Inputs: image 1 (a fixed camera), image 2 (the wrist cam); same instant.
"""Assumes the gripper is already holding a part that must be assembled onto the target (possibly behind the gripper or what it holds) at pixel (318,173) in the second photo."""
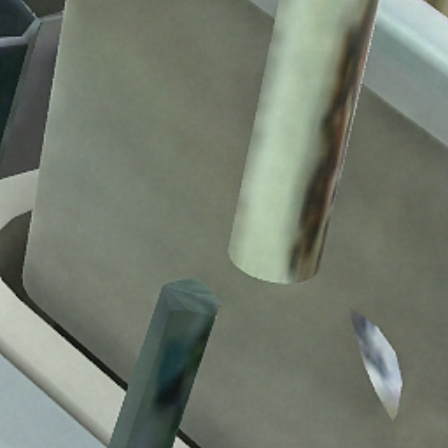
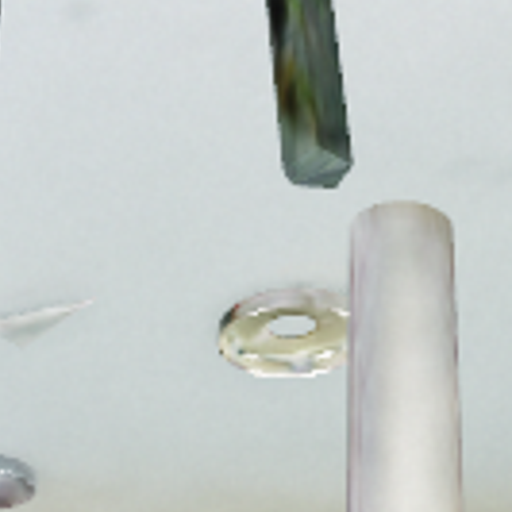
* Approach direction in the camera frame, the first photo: [-0.25, 0.81, 0.53]
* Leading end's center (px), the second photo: (400, 229)
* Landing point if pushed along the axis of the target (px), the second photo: (392, 158)
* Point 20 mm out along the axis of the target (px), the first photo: (227, 171)
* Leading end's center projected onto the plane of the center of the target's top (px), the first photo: (254, 322)
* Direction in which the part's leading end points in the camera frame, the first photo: [-0.18, 0.84, 0.51]
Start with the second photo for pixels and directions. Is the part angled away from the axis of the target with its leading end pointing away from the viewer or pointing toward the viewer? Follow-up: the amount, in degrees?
Toward, 1 degree
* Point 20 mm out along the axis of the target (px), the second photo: (328, 311)
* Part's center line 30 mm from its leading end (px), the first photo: (316, 60)
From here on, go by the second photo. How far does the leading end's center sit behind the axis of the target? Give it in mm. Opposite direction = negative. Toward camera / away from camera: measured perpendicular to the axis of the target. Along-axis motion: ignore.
-2
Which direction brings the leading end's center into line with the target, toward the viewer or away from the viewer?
Away
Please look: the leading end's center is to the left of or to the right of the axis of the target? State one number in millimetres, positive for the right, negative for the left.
9
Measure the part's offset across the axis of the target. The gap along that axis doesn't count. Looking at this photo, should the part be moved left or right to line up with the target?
It should be moved left.
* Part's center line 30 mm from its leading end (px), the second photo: (404, 466)
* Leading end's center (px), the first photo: (274, 257)
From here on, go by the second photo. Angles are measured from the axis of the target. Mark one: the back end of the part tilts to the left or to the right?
left
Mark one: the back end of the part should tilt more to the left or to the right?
right
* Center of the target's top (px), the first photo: (191, 293)
